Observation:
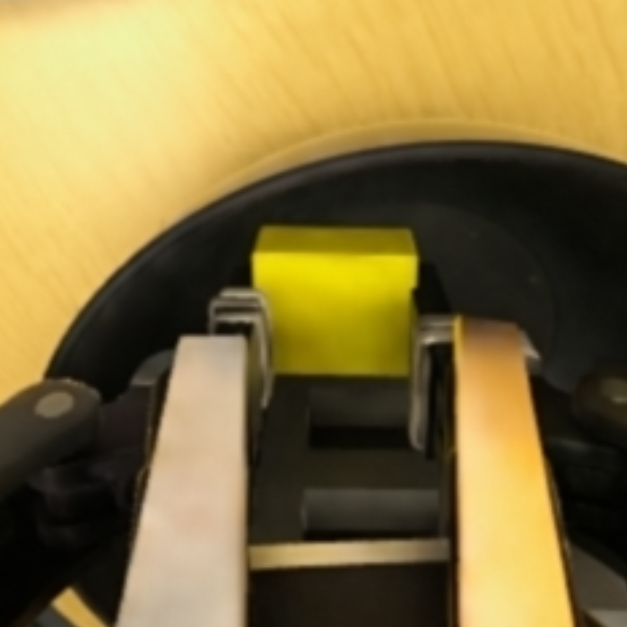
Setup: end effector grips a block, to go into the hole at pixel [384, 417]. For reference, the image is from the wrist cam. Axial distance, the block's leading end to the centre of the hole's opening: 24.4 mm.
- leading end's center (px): (335, 355)
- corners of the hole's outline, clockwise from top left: (309, 388), (454, 390), (467, 450), (305, 448)
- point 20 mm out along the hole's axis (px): (388, 353)
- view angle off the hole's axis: 46.1°
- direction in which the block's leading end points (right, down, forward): [-0.02, 0.94, 0.35]
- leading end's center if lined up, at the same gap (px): (389, 338)
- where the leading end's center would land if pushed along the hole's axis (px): (333, 437)
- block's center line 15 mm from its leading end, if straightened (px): (336, 299)
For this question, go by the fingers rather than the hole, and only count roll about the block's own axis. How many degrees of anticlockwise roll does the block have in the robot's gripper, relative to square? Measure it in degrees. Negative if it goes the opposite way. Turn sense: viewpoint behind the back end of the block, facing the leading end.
-2.2
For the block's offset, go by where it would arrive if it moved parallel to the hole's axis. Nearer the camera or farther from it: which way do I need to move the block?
Farther from it.
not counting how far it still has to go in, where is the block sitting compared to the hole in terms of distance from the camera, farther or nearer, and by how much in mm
nearer, 7.3 mm
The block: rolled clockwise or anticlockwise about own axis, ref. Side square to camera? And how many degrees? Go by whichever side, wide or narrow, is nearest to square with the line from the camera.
0.2° clockwise
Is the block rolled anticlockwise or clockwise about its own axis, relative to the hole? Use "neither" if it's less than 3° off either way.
neither
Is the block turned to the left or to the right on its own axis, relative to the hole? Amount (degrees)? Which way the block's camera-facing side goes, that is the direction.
0.4° left
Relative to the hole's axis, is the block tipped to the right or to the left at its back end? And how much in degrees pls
0.5° left
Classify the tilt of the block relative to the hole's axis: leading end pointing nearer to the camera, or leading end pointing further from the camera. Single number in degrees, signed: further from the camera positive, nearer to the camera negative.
-6.4
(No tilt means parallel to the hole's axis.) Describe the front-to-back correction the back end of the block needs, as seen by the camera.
Leaning toward the camera
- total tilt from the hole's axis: 6.5°
